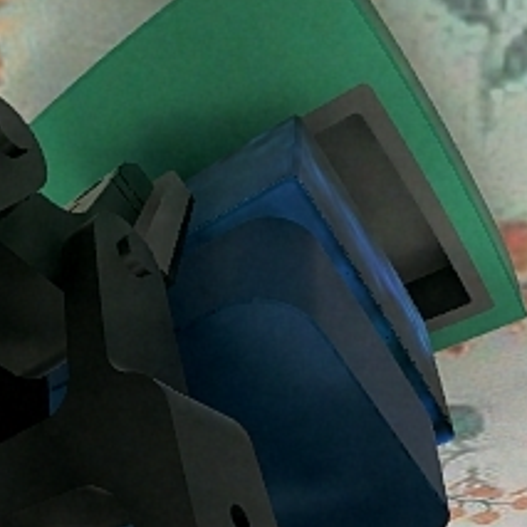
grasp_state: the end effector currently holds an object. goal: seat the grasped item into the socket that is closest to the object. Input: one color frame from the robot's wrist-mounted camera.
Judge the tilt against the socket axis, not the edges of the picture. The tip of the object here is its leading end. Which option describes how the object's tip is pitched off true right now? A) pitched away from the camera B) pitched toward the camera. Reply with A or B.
A
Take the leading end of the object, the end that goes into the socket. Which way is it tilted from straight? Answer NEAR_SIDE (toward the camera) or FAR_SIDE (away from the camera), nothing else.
FAR_SIDE
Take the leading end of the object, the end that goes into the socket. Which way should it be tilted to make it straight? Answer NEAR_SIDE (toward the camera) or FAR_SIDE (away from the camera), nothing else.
NEAR_SIDE
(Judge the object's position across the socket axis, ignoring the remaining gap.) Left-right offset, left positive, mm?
13.7 mm
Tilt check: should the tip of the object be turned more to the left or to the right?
right
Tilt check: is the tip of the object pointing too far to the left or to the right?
left
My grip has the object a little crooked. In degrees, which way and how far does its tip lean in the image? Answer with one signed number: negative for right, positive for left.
3°
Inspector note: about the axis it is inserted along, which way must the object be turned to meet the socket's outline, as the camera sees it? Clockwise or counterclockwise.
counterclockwise
